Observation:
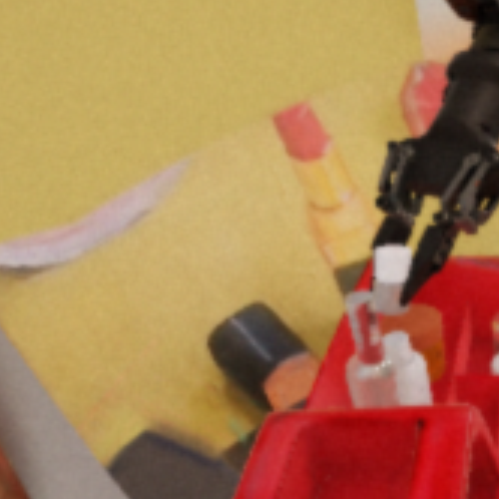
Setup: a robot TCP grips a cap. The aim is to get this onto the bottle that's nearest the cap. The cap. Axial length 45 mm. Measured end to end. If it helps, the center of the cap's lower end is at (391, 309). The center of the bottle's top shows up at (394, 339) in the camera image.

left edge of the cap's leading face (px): (373, 309)
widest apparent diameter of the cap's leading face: 36 px
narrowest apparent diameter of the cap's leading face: 12 px
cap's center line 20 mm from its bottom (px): (392, 283)
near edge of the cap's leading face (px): (393, 315)
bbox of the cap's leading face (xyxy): [373, 303, 409, 315]
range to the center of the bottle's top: 46.7 cm
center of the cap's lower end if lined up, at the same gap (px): (389, 311)
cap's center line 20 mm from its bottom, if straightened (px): (386, 285)
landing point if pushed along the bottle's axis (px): (396, 337)

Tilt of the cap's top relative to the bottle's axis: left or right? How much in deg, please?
11 degrees right

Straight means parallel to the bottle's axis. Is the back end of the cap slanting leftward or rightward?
It slants rightward.

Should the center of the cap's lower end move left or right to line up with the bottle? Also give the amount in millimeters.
1.5 mm left

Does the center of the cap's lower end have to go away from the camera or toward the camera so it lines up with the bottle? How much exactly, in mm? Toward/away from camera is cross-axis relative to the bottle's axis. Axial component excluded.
Can't tell exactly from this view: somewhere between 9.0 mm toward and 8.0 mm away. A closer look or another angle would help.
